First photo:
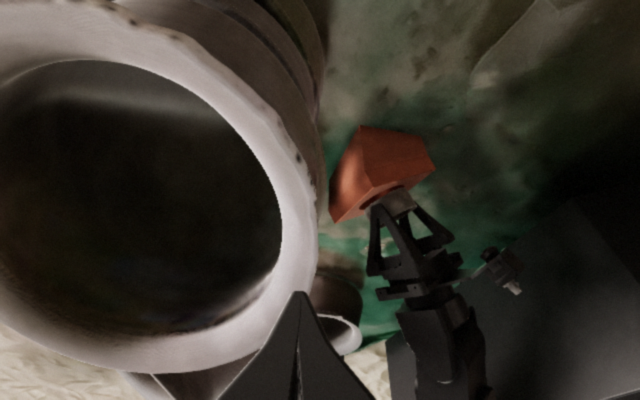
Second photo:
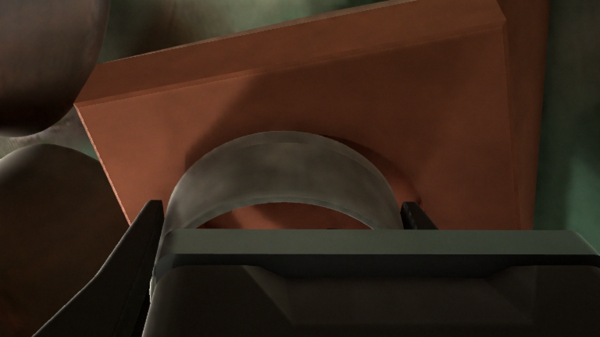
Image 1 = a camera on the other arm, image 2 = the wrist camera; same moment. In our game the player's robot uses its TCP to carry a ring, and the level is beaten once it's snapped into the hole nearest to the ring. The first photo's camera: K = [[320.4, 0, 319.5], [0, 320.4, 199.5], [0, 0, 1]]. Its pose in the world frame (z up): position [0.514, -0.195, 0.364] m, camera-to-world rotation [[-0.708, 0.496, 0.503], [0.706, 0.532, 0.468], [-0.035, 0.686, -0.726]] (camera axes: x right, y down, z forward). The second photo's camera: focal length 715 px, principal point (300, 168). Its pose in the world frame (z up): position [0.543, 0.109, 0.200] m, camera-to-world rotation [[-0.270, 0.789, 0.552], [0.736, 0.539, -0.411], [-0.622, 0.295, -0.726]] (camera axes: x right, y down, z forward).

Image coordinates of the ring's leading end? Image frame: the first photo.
(384, 200)

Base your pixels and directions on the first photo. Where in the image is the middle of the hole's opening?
(381, 197)

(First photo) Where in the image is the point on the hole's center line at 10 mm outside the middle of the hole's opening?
(385, 204)

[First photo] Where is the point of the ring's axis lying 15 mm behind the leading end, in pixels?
(390, 210)

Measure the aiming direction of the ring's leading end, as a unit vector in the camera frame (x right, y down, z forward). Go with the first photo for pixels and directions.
[-0.46, -0.85, 0.26]

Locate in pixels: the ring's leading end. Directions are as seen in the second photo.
(283, 230)

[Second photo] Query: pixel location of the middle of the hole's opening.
(306, 235)

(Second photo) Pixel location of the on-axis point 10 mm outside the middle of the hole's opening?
(305, 261)

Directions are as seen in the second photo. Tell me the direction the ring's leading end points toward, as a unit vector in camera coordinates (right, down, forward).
[-0.02, -0.54, 0.84]

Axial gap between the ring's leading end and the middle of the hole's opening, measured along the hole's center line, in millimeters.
5.7 mm

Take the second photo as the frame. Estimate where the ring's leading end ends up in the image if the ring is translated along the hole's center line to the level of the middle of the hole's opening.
(284, 216)

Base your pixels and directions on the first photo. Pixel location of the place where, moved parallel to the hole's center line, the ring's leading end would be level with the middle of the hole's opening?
(382, 195)

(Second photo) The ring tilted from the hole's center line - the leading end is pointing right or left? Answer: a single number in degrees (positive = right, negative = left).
-3

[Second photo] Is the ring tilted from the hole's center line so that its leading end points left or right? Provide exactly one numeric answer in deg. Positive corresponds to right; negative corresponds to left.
-3

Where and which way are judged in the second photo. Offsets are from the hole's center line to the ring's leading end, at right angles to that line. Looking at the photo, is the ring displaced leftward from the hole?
Yes

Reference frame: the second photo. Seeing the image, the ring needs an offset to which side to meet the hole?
The right

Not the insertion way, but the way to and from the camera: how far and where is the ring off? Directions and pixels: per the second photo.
6.1 mm too close to the camera

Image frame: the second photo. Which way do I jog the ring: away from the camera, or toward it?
away

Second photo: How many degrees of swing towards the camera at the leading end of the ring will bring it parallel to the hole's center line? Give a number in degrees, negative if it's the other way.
2

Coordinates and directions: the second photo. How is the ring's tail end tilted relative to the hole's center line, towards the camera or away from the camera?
towards
